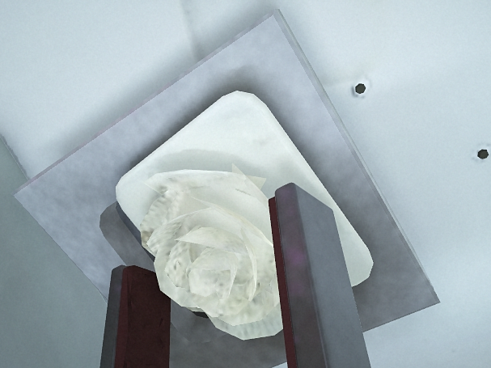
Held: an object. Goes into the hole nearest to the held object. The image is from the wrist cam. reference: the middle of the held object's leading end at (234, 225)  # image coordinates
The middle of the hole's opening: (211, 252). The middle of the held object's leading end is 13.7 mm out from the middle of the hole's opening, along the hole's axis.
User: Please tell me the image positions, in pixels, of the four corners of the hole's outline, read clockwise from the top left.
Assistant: (82, 219), (235, 125), (340, 284), (192, 348)
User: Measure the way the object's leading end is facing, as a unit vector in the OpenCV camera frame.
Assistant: [0.31, -0.48, 0.82]
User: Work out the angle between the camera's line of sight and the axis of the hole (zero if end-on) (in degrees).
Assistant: 34°
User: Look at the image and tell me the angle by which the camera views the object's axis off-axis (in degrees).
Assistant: 40°
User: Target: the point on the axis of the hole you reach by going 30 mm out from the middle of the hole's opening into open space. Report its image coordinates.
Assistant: (191, 309)
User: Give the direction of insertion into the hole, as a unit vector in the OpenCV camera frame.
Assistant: [0.10, -0.41, 0.91]
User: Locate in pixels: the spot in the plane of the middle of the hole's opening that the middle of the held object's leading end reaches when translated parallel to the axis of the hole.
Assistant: (240, 205)
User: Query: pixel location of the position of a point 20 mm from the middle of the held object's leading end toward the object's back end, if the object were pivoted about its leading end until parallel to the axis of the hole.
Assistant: (223, 262)
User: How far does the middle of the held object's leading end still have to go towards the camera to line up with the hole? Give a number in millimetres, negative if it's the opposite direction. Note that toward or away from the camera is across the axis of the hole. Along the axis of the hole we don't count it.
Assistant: -21.1
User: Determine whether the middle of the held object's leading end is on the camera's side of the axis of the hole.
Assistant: Yes
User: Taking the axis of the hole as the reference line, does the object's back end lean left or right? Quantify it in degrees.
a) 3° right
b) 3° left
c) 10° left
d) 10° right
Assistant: c
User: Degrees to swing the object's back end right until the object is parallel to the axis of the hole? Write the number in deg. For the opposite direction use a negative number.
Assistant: 10
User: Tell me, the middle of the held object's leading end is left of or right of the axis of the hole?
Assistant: Right
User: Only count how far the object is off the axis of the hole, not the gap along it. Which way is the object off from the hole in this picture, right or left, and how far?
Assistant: Right, 4.5 mm
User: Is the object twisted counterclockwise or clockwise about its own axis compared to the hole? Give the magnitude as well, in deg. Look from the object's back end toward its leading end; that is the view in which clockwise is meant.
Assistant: Counterclockwise, 4°
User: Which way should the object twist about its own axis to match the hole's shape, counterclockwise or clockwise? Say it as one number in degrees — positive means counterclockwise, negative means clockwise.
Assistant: -4
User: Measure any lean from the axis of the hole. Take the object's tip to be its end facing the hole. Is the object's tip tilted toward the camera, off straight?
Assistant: Yes.
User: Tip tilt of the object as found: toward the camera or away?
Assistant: As found, the tip is tilted 9° toward the camera.
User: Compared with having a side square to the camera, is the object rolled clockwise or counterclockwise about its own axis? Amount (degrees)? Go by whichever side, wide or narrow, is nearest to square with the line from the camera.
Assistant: Clockwise, 25°
